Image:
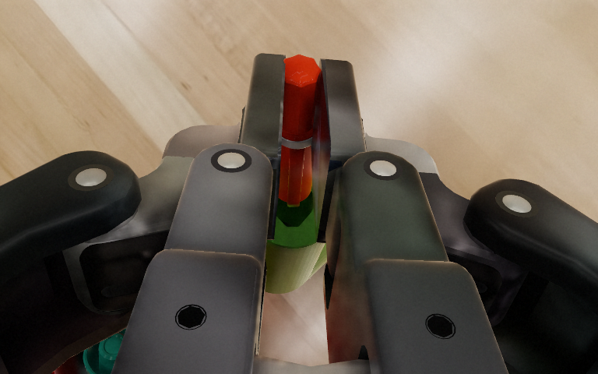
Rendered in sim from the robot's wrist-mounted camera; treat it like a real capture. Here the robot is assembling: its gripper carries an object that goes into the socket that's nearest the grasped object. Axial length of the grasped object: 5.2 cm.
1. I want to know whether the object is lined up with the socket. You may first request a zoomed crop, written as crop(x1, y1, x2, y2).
crop(200, 90, 400, 290)
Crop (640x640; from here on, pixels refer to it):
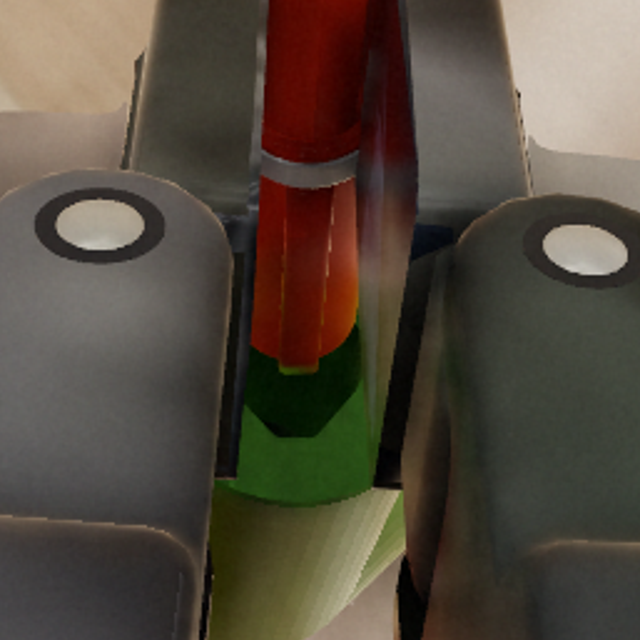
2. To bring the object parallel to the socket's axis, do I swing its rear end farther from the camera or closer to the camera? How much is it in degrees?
1° farther
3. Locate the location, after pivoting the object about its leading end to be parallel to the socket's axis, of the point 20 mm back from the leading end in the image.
[323, 202]
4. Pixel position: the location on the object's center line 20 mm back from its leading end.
[302, 202]
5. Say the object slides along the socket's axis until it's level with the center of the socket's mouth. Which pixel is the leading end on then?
[294, 317]
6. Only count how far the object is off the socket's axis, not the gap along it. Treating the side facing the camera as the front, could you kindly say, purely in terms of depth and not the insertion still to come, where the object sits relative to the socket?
Behind it
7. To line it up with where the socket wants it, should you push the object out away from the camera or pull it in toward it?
Pull in
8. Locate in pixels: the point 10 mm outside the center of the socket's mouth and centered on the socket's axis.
[305, 310]
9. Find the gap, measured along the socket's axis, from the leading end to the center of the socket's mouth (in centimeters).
0.05
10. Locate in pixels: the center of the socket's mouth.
[292, 360]
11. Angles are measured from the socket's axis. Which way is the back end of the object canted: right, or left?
It's canted left.
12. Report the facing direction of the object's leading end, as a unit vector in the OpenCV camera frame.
[-0.04, 0.46, 0.89]
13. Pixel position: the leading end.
[295, 315]
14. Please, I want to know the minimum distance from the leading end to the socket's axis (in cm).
0.44
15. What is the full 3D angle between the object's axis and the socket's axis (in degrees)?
5
